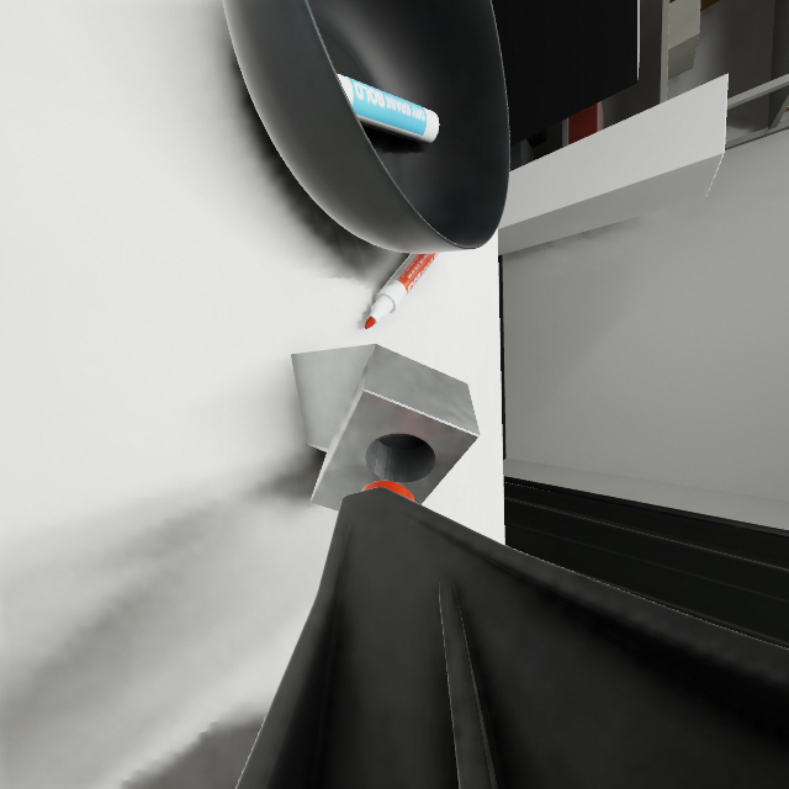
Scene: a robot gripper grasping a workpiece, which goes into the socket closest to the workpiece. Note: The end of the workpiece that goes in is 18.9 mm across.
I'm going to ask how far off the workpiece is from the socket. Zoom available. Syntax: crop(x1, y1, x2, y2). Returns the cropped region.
crop(320, 370, 470, 520)
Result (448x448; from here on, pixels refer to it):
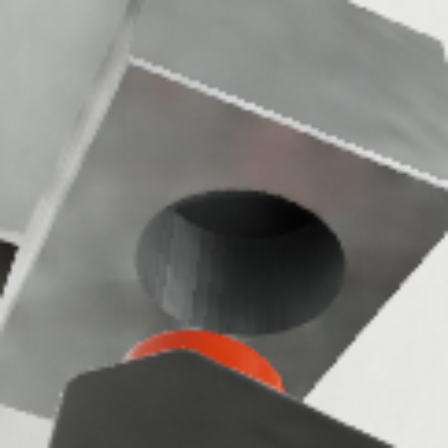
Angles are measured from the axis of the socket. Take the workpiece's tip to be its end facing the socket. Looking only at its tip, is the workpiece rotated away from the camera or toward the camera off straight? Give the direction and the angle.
Away from the camera, 3.4°
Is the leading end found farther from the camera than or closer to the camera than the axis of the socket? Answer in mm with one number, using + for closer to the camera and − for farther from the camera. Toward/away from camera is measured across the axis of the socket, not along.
1.2
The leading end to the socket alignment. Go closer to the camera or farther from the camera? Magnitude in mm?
1.2 mm farther
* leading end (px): (202, 387)
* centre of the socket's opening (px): (239, 267)
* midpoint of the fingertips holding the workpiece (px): (167, 433)
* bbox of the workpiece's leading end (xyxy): [121, 327, 286, 442]
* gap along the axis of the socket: 17.8 mm
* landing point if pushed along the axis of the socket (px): (215, 258)
